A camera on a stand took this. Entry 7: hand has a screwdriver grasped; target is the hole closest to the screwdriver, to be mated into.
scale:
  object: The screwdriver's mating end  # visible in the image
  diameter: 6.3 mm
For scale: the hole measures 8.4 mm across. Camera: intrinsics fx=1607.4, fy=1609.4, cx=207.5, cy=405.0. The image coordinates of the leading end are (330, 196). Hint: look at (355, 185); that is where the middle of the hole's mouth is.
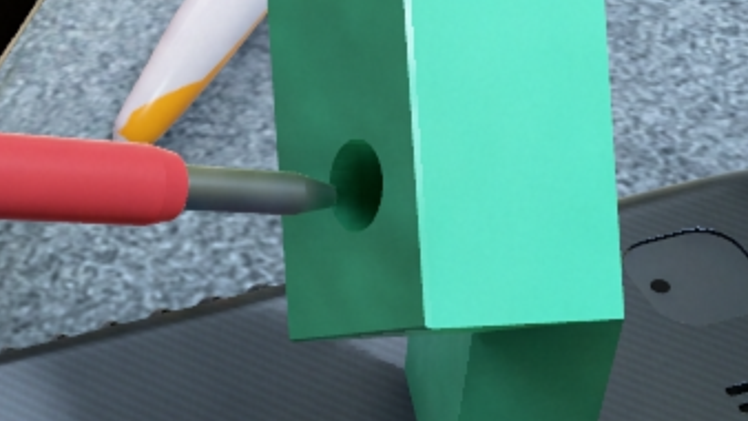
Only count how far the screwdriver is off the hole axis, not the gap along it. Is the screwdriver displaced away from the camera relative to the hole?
No
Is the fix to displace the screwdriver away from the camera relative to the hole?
Yes
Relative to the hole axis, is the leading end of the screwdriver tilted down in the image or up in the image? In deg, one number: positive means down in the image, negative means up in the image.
2.8
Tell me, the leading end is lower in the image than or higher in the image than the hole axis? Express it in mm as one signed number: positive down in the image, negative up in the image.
1
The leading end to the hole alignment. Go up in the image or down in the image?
up
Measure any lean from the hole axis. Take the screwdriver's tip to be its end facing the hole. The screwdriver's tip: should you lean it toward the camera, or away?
toward
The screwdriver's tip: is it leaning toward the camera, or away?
away
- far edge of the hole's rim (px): (329, 185)
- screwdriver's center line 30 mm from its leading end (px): (22, 177)
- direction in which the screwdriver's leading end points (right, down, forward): [0.83, -0.02, 0.55]
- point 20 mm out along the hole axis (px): (159, 185)
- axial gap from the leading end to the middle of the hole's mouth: 5 mm
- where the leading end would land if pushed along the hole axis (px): (373, 196)
